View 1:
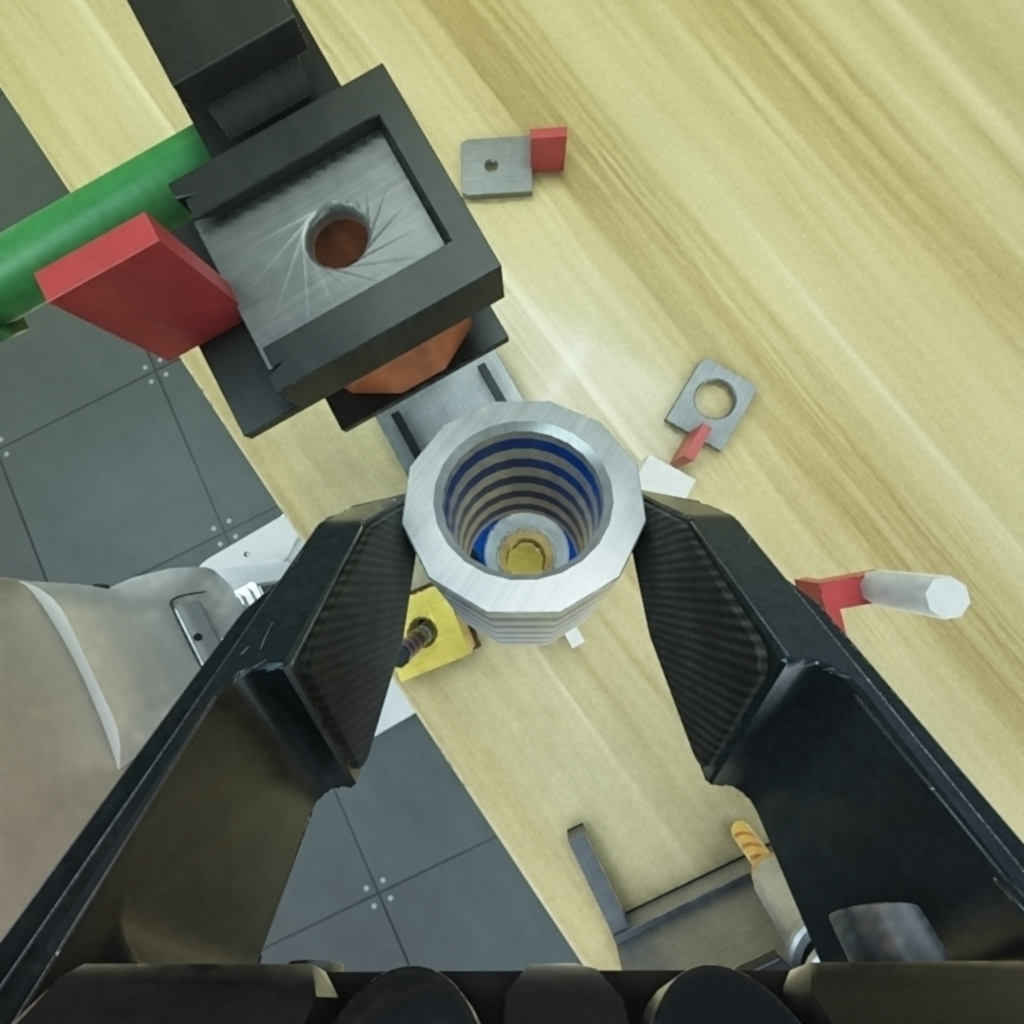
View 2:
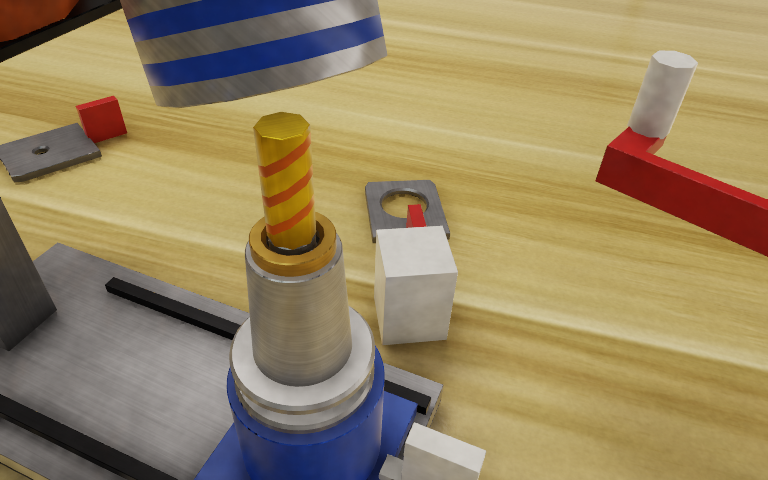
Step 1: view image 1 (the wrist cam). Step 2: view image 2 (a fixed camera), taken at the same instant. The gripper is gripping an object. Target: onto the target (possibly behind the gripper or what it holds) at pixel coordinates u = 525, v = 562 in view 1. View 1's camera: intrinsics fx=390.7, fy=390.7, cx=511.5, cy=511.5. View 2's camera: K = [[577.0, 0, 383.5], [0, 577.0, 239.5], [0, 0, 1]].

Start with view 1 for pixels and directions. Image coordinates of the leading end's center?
(523, 563)

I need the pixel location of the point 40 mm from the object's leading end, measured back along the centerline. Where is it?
(522, 502)

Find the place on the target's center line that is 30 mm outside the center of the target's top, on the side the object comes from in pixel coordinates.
(524, 570)

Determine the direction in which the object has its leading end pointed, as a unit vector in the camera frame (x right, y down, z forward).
[0.03, 0.43, 0.90]

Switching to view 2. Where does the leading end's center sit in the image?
(274, 77)

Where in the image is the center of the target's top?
(282, 124)

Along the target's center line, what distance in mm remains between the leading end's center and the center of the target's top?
10.9 mm

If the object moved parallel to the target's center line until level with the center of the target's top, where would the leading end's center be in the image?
(279, 124)

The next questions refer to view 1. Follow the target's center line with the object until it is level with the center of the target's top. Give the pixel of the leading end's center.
(523, 561)

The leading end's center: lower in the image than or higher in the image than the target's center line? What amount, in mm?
Higher, 0.3 mm

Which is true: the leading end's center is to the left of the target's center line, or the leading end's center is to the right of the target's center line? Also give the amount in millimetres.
Left, 0.5 mm

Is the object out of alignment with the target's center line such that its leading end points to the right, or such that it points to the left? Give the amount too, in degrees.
Left, 1°

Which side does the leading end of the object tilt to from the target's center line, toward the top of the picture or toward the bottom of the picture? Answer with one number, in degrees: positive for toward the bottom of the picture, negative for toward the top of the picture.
22

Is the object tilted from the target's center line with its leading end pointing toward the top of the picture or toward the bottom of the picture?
Down
